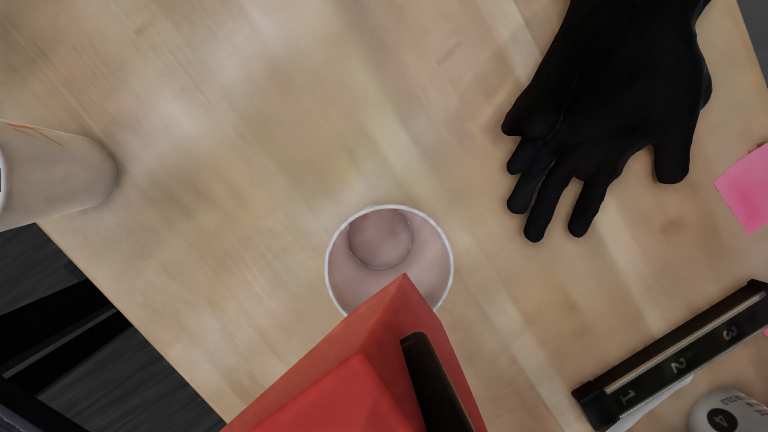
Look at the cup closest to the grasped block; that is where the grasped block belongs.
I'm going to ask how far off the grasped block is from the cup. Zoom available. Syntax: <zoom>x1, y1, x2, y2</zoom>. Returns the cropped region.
<zoom>200, 92, 540, 432</zoom>
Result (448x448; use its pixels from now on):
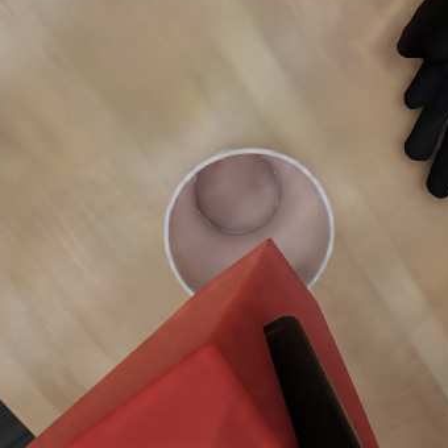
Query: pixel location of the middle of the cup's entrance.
(250, 235)
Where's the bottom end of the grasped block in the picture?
(260, 295)
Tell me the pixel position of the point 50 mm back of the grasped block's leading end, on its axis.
(251, 326)
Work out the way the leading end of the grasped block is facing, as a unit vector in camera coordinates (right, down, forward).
[0.10, 0.13, 0.99]
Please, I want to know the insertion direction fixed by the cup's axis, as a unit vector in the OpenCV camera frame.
[-0.09, -0.17, 0.98]
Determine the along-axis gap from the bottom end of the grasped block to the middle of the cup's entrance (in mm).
9 mm
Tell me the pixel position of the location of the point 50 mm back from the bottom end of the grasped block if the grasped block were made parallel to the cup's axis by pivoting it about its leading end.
(281, 372)
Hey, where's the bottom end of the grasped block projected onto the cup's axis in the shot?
(252, 243)
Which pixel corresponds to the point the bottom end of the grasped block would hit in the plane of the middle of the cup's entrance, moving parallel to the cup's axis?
(257, 285)
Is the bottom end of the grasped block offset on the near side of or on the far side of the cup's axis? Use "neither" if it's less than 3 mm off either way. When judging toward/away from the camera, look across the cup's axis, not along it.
far side
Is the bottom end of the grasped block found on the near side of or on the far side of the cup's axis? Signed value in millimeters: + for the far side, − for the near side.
24
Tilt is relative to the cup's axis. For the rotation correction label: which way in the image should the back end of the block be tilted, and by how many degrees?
Right, 6°
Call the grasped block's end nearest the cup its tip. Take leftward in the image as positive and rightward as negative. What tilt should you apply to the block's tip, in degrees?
6°
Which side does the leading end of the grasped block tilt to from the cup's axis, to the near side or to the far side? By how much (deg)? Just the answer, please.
far side, 19°
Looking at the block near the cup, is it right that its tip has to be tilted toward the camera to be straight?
Yes
